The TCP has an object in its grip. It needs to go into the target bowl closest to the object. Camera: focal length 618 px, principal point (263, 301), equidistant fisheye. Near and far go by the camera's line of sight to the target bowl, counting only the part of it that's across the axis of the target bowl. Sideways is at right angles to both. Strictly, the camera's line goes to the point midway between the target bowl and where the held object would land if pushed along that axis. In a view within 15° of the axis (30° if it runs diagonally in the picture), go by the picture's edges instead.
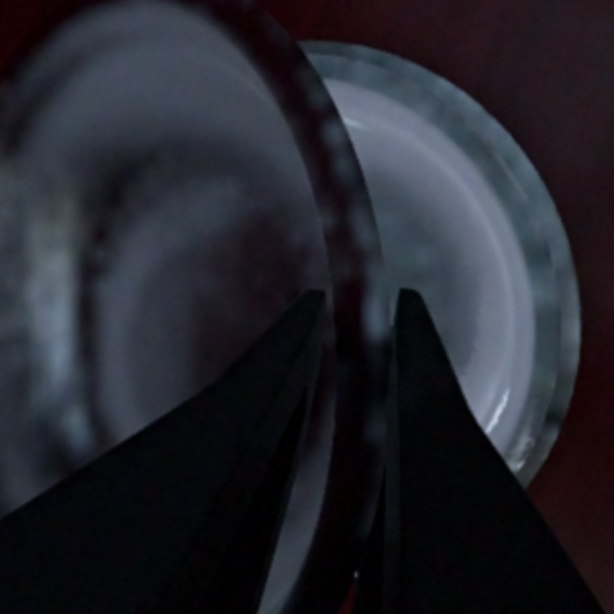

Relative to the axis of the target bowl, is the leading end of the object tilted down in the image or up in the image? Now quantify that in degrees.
down, 15°
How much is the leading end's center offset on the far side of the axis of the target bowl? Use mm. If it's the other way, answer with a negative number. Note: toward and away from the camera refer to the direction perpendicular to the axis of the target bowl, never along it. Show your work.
Leading end at (191, 348), target bowl at (276, 329)
Gap along the axis ≈ 38.0 mm
Pushed straight in, it lands at (254, 324)
Its miss has a component of 17.9 px away from the camera
Scale that way ≈ 2.69 px/mm
Offset = 17.9 / 2.69 = 6.7 mm
=> 6.7
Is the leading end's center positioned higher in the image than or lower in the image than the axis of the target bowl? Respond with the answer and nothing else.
higher
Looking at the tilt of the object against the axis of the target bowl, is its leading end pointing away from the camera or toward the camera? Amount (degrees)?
toward, 10°
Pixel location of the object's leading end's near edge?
(337, 275)
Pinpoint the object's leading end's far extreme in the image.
(95, 396)
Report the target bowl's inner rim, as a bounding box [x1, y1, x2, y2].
[89, 76, 530, 551]
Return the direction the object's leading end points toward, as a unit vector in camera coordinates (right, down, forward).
[0.66, 0.03, 0.75]
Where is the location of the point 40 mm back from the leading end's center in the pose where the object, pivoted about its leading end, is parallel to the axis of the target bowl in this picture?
(95, 385)
